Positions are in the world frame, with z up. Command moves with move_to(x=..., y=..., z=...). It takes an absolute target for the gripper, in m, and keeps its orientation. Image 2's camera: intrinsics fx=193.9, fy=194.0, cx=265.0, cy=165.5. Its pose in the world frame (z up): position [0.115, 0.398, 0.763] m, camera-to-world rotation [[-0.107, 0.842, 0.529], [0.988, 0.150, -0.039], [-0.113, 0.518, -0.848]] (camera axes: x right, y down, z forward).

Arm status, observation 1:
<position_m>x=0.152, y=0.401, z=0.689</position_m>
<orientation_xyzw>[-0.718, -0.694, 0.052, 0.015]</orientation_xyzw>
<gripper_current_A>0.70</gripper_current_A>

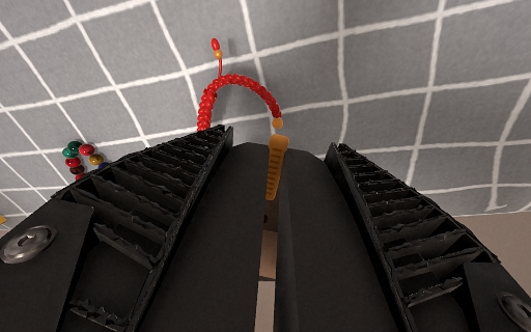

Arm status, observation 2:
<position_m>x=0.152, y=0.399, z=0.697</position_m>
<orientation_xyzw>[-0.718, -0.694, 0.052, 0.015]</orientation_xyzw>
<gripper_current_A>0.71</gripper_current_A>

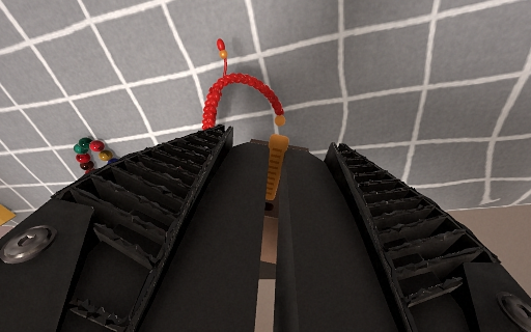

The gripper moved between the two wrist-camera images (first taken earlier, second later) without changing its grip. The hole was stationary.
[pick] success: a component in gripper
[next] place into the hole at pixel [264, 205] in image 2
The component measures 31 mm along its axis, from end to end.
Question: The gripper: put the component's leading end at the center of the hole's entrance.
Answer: move_to(x=0.159, y=0.399, z=0.695)
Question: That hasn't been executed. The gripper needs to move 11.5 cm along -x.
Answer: move_to(x=0.037, y=0.399, z=0.697)
